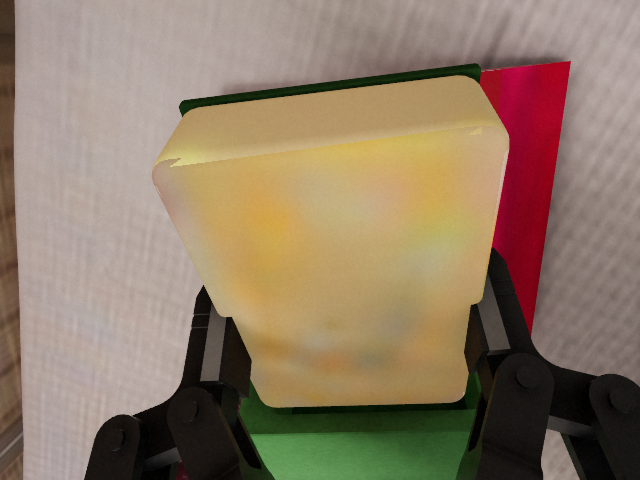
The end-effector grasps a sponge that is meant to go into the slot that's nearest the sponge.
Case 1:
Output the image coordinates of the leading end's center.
(359, 369)
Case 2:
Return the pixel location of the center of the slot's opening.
(371, 370)
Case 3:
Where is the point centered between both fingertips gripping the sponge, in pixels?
(344, 260)
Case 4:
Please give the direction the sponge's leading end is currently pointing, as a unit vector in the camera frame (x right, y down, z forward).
[0.14, 0.73, 0.67]
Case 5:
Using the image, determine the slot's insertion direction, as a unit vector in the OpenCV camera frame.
[0.15, 0.74, 0.66]
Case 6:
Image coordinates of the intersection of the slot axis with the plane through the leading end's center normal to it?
(371, 368)
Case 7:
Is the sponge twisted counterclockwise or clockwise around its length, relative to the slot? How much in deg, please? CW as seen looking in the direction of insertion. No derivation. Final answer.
0 degrees
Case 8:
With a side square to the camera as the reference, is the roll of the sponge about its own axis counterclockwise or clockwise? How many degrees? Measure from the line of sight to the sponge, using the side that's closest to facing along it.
6 degrees clockwise
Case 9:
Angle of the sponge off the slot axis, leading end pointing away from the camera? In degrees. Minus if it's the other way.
1
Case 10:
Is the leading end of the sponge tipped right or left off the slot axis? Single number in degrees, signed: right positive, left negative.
0
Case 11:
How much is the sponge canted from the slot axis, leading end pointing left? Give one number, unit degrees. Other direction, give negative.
0
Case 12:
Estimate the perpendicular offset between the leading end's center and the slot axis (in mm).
4.6
